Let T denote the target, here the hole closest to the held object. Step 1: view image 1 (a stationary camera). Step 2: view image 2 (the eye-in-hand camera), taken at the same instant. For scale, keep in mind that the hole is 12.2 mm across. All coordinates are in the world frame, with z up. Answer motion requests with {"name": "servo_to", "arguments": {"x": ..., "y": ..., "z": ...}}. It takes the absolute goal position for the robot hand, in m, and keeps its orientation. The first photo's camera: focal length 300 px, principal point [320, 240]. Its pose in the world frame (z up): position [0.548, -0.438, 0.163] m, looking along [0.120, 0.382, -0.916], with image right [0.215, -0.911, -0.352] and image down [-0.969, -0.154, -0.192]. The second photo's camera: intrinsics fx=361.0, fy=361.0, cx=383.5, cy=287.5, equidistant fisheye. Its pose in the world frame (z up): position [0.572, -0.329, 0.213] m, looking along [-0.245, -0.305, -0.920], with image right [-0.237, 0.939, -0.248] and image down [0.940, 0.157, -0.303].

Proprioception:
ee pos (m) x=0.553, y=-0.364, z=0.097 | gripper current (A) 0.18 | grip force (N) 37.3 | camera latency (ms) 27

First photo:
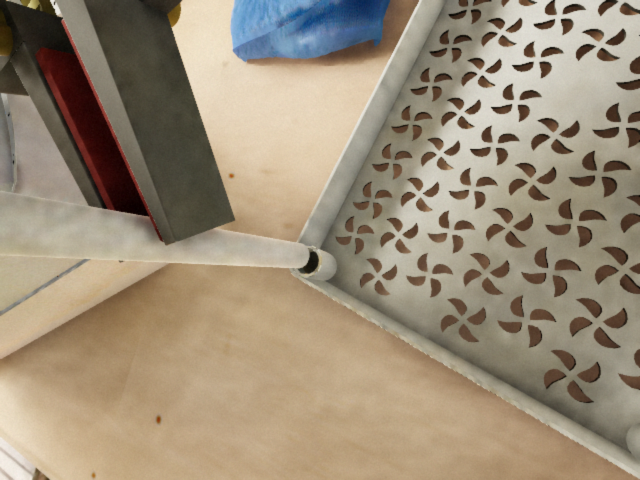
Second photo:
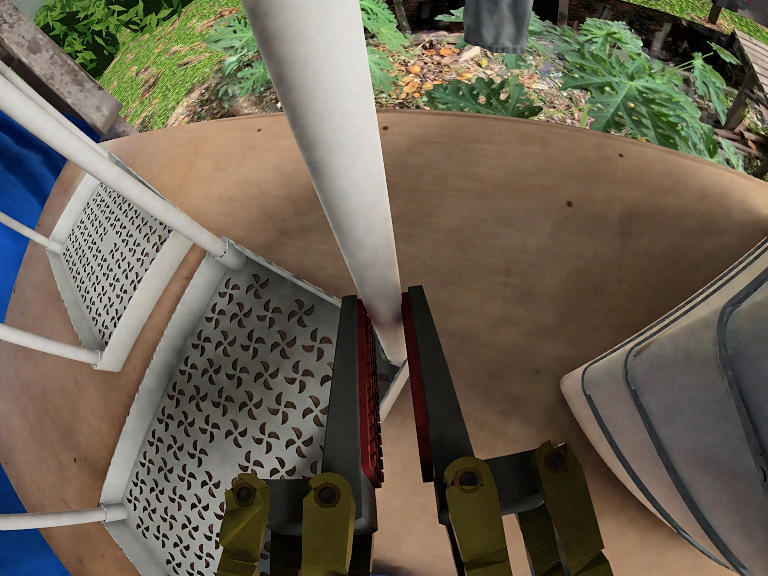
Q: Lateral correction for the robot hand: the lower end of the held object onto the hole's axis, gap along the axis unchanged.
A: {"name": "servo_to", "arguments": {"x": 0.551, "y": -0.367, "z": 0.097}}

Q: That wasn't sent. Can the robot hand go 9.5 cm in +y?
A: {"name": "servo_to", "arguments": {"x": 0.553, "y": -0.269, "z": 0.097}}
